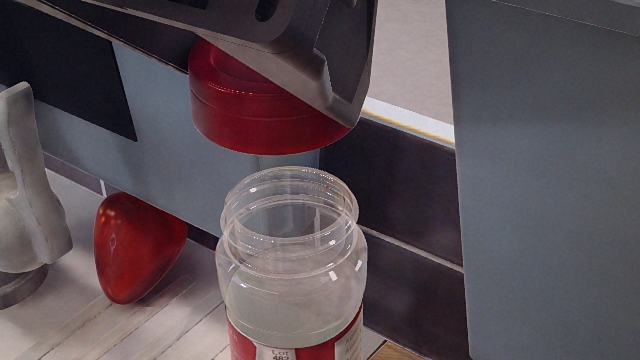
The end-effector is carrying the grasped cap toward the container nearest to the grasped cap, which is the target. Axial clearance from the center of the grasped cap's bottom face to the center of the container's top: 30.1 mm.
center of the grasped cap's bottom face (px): (276, 109)
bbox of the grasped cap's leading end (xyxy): [191, 70, 360, 156]
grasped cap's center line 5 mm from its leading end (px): (275, 93)
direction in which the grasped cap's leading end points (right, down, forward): [0.01, 0.82, 0.57]
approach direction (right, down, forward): [0.02, 0.82, 0.57]
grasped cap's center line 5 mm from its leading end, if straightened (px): (275, 93)
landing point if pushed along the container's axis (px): (282, 201)
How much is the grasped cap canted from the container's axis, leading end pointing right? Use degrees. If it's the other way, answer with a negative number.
-1
